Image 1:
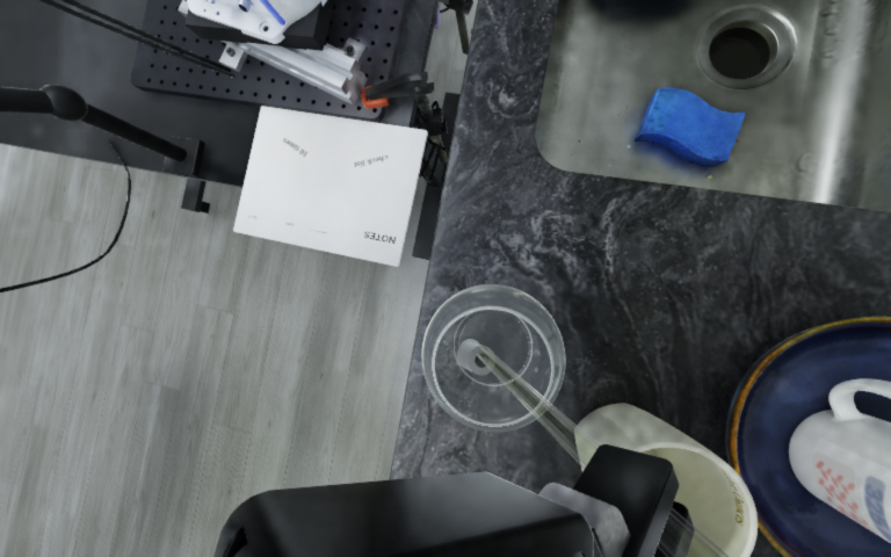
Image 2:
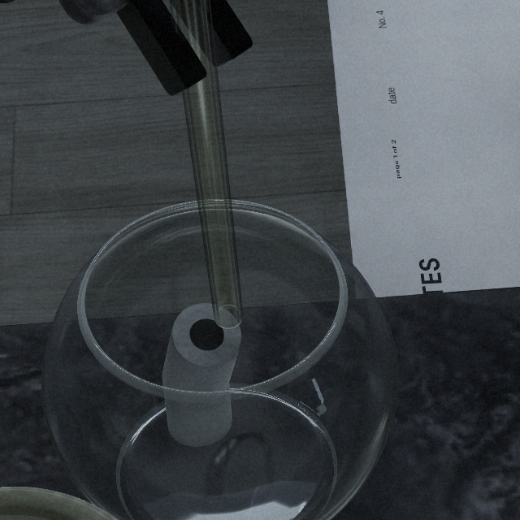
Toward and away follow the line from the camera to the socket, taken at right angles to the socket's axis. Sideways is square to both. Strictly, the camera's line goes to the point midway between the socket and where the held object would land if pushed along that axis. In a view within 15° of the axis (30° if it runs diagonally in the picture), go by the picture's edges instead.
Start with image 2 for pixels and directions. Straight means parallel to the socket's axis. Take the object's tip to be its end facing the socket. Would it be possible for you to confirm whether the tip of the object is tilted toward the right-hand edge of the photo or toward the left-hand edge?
It is tilted toward the right-hand edge.
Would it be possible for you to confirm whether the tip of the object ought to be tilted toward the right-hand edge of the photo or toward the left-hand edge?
It ought to be tilted toward the left-hand edge.
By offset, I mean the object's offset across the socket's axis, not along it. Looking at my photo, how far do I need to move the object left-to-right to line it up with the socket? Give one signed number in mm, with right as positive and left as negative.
-5 mm
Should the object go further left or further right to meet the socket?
left
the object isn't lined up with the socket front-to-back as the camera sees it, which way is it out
back, away from the camera
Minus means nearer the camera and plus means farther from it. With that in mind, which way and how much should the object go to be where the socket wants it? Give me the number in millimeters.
-5 mm
